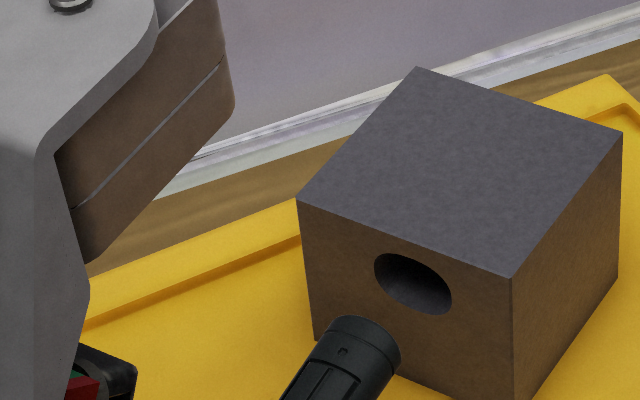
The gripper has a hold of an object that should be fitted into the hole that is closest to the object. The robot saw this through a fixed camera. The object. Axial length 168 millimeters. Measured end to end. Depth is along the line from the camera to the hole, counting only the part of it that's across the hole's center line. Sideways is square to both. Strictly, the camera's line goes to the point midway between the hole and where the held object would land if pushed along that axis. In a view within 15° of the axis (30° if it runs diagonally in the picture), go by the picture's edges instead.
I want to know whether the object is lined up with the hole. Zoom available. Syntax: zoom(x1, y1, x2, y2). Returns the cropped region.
zoom(290, 150, 540, 400)
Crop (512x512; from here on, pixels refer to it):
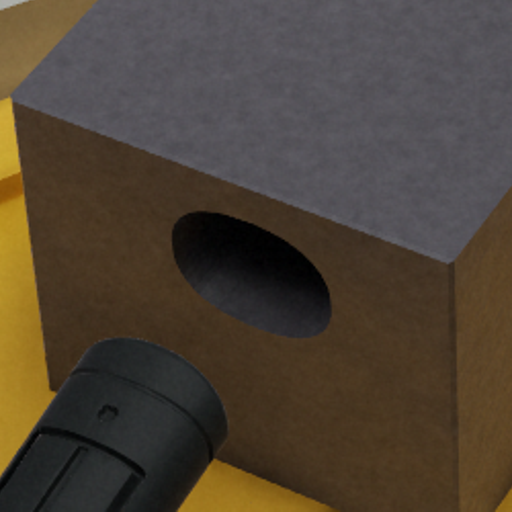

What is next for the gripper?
Swing the object's rear end 4° left and 6° towards the camera, pivoting on its leading end. Move the object 0.005 m away from the camera. Then slide it straight in.
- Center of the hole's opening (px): (250, 275)
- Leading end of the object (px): (168, 378)
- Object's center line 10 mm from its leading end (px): (121, 445)
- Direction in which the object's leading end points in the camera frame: [0.52, -0.69, 0.50]
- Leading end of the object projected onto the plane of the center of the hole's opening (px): (267, 257)
